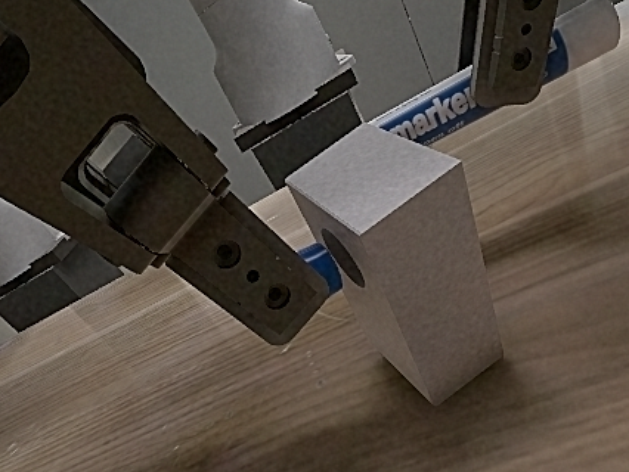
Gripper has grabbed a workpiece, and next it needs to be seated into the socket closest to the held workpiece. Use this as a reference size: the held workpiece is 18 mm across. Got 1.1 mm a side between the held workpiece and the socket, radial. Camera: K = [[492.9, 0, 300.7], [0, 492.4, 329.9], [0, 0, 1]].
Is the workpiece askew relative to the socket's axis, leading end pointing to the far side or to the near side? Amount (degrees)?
4° to the far side
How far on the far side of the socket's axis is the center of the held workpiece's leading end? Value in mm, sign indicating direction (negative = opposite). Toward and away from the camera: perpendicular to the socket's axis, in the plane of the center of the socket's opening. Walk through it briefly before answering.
Leading end at [329, 265], socket at [342, 258]
Gap along the axis ≈ 3.2 mm
Pushed straight in, it lands at [338, 259]
Its miss has a component of 3.9 px to the far side
Scale that way ≈ 0.73 px/mm
Offset = 3.9 / 0.73 = 5.3 mm
=> 5.3
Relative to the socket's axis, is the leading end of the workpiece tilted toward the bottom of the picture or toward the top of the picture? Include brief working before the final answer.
Leading end at [329, 265]
10 mm back along its center line: [299, 282]
If it were straight, that would be at [301, 286]
The difference has a component of 4.5 px toward the top of the picture
At about 3.51 px/mm, that's 4.5 / 3.51 = 1.3 mm
Its rear end leans asin(1.3 / 10) = 7° that way, so its leading end points toward the bottom of the picture
=> down
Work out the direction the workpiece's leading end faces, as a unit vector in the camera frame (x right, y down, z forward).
[0.86, -0.49, 0.14]
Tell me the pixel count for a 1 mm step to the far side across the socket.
0.8
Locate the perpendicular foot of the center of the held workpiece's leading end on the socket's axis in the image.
[333, 265]
